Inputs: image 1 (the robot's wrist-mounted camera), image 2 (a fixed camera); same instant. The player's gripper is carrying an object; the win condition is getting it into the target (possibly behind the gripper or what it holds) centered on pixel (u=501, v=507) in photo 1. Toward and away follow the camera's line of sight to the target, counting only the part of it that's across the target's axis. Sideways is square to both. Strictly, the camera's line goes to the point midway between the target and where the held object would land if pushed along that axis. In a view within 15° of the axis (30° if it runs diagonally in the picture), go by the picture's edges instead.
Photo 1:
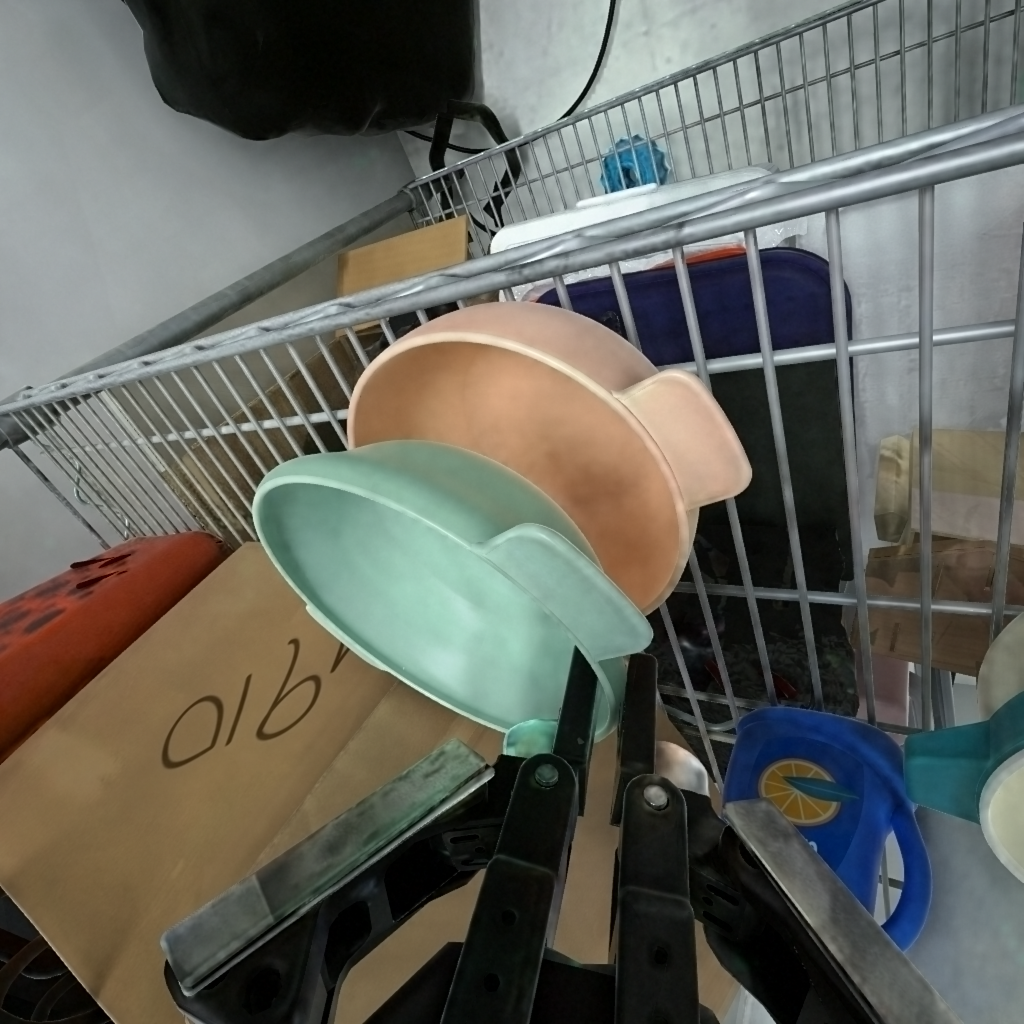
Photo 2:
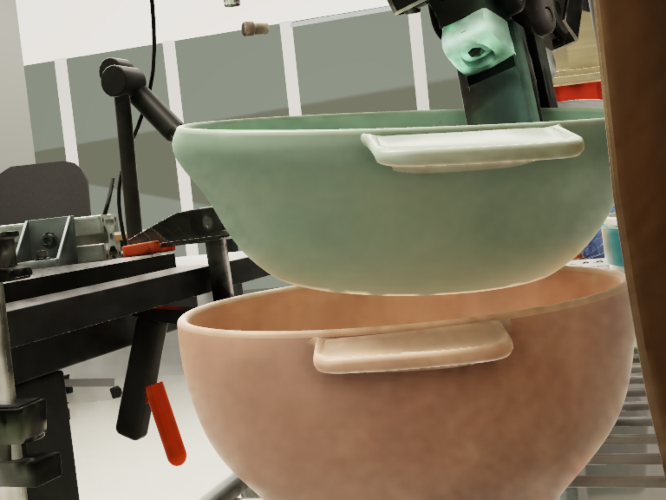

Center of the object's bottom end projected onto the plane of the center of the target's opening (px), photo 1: [498, 518]
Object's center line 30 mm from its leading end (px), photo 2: [409, 149]
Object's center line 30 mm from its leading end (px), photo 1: [436, 608]
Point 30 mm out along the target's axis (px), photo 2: [389, 182]
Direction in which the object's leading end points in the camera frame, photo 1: [0.47, -0.70, 0.53]
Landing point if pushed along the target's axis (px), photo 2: [415, 293]
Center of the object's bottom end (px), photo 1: [487, 535]
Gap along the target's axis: 8.2 mm

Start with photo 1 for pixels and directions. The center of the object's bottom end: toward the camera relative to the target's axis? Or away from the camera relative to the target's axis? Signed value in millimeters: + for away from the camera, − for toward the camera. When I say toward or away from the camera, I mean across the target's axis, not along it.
+5.5
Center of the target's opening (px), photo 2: [400, 293]
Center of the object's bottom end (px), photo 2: [412, 263]
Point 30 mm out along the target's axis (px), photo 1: [455, 571]

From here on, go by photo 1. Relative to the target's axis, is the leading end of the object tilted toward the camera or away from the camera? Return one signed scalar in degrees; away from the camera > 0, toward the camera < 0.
-8

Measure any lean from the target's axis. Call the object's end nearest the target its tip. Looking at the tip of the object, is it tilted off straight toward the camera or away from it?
Toward

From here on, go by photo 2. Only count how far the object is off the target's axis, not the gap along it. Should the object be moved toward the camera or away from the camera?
away from the camera

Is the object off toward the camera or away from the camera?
toward the camera

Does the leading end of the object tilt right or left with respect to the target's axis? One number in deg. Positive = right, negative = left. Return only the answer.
-4
